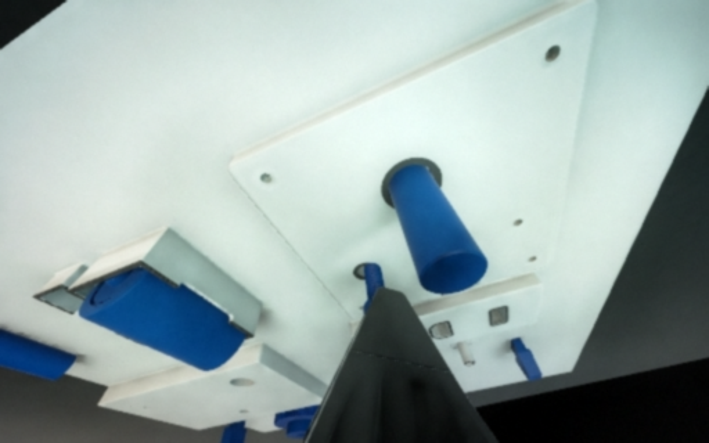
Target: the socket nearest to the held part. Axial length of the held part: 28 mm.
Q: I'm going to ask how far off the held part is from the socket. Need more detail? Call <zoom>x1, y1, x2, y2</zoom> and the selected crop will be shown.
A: <zoom>300, 190, 440, 330</zoom>
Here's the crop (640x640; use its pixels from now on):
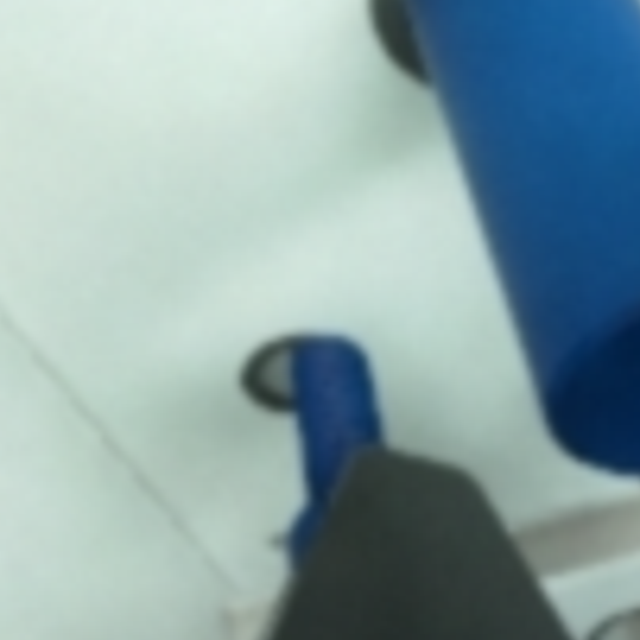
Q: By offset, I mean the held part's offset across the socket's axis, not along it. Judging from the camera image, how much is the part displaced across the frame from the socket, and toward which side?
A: 3.0 mm toward the right
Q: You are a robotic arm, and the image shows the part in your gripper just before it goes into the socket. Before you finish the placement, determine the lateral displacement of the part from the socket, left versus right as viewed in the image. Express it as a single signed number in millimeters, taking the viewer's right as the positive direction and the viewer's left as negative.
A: +3.0 mm
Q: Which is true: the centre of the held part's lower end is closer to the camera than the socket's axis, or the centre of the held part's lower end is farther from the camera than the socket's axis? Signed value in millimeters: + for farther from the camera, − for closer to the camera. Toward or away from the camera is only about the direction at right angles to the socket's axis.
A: -2.3
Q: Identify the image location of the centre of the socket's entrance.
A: [302, 375]
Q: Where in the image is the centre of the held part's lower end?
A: [329, 362]
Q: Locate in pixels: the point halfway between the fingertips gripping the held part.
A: [372, 509]
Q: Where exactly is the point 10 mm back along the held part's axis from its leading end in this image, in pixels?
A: [341, 439]
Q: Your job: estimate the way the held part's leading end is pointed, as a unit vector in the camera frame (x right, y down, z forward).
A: [-0.06, -0.58, 0.81]
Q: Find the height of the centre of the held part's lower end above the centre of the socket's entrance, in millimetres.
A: 0.7 mm
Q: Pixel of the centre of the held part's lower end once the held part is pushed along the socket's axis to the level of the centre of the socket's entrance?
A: [328, 356]
